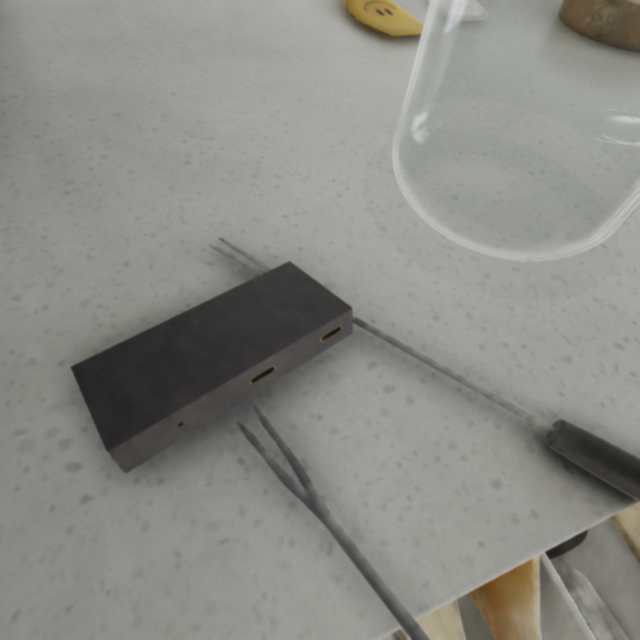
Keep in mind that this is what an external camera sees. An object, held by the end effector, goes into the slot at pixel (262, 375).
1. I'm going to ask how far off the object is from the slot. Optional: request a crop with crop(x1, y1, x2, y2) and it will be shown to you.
crop(160, 340, 320, 500)
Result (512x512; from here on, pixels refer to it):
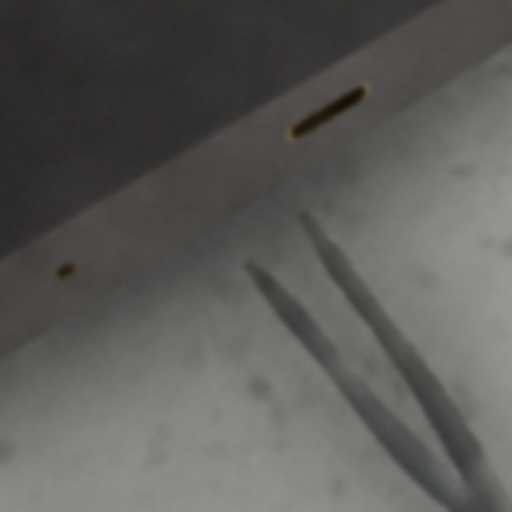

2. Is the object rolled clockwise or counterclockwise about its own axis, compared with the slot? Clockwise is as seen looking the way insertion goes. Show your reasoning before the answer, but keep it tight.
Across its leading end, its midline runs from (243, 266) to (307, 209)
Matched to the slot, that would run from (239, 261) to (310, 215)
So it's rolled about 17° counterclockwise
=> counterclockwise

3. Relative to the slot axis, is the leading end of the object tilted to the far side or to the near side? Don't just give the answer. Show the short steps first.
If it were straight, the object would be seen about 55° from end-on
It's seen about 57° from end-on
Its back end leans 57 - 55 = 2° to the far side, so its leading end points to the near side
=> near side

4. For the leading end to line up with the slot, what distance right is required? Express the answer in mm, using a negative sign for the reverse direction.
+10.2

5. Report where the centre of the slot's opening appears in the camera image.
(328, 112)

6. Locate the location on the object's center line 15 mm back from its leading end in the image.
(374, 366)

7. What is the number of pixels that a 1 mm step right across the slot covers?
11.5

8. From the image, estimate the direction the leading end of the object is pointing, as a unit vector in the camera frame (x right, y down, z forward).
[-0.62, -0.53, 0.58]

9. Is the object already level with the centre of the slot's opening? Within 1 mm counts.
no

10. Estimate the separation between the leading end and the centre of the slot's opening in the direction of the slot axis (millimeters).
6.5

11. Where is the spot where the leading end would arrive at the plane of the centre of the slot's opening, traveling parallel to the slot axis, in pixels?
(237, 190)

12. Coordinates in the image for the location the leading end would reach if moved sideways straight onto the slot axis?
(368, 156)
